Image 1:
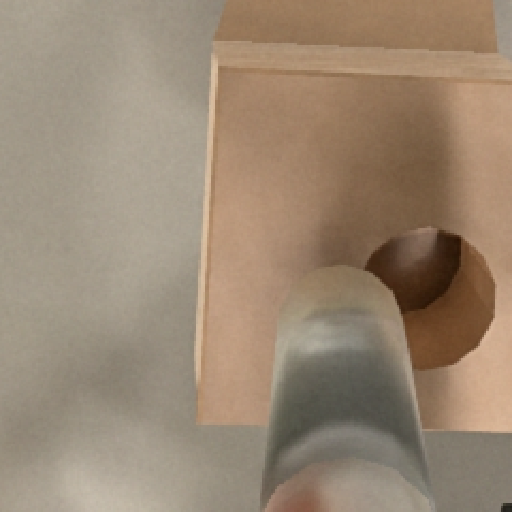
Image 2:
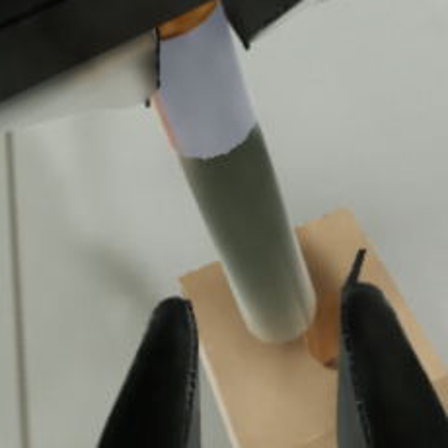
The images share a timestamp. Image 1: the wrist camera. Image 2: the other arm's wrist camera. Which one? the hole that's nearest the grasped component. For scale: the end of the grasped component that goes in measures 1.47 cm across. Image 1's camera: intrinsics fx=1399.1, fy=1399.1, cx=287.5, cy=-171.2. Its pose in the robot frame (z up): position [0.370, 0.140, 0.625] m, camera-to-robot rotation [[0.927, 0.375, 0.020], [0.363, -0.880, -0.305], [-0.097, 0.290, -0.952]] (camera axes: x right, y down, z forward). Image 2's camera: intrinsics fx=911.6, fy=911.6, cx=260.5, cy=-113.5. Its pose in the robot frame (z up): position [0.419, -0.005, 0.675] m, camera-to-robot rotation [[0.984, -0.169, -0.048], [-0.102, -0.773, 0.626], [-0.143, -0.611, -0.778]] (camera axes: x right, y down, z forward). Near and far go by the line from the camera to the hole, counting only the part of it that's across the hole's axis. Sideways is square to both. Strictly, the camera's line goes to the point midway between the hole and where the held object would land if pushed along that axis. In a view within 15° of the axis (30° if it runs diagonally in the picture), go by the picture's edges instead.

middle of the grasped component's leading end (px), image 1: [340, 325]
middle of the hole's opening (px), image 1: [426, 298]
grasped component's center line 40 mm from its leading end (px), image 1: [345, 475]
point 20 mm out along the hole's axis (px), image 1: [456, 354]
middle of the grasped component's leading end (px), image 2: [280, 309]
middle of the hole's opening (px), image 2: [346, 329]
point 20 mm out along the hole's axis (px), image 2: [337, 266]
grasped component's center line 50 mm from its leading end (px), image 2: [217, 138]
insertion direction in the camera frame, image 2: [0.13, 0.85, 0.51]
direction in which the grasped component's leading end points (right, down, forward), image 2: [0.22, 0.81, 0.54]
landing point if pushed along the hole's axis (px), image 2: [288, 351]
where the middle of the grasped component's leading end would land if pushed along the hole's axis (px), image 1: [327, 289]

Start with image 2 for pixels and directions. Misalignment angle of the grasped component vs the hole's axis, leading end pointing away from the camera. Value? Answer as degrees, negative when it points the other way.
2

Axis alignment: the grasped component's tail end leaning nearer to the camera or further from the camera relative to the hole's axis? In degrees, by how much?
nearer, 2°

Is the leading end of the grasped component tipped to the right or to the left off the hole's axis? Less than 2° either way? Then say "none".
right

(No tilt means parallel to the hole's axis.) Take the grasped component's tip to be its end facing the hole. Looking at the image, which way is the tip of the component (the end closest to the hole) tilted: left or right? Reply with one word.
right

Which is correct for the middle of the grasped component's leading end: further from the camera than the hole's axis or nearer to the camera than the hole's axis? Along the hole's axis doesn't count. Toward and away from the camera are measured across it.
nearer

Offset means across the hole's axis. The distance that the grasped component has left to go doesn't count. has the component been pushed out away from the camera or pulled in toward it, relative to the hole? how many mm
pulled in toward the camera, 2.6 mm

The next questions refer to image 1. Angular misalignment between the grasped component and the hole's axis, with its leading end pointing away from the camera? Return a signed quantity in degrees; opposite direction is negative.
2

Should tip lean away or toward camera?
toward
